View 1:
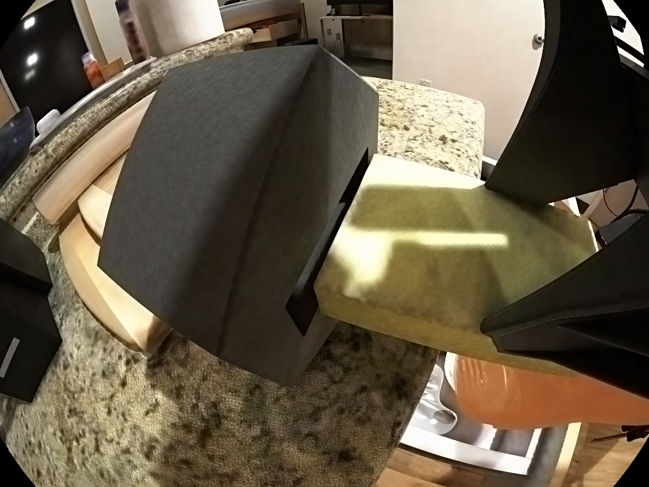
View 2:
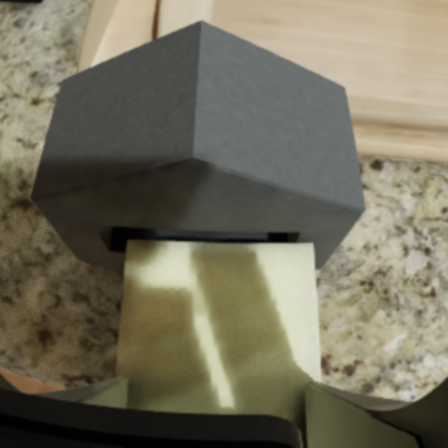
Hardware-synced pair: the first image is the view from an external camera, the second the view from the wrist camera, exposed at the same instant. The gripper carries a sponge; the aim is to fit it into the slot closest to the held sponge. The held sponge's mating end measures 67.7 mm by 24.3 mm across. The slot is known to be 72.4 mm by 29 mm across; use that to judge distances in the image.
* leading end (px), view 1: [350, 225]
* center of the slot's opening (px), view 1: [339, 233]
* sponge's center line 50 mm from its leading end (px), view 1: [474, 259]
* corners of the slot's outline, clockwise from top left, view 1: [368, 145], [367, 196], [303, 337], [284, 306]
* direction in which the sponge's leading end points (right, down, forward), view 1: [-0.92, -0.26, 0.29]
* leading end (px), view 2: [220, 252]
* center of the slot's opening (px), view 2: [197, 244]
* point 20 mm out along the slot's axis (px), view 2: [194, 296]
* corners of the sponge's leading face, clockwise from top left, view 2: [127, 237], [314, 241], [301, 261], [136, 257]
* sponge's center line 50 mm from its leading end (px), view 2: [216, 383]
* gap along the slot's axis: 1.0 mm
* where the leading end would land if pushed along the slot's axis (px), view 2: [220, 249]
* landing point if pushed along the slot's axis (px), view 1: [347, 224]
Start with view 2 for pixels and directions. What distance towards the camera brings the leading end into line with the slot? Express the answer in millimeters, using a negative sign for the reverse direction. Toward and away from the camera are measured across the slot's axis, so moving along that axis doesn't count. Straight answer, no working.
4.7
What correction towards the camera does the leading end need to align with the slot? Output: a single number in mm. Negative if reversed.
4.7
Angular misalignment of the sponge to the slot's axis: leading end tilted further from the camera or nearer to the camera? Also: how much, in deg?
0 deg
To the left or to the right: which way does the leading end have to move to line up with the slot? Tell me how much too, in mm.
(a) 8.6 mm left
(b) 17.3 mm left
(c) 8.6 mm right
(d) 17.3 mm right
a
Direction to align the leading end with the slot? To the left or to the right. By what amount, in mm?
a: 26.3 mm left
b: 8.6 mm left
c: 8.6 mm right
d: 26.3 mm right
b
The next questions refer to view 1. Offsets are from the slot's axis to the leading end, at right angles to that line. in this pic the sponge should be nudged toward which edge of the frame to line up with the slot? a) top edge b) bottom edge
b
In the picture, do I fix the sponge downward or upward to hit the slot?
Fix it downward in the picture.
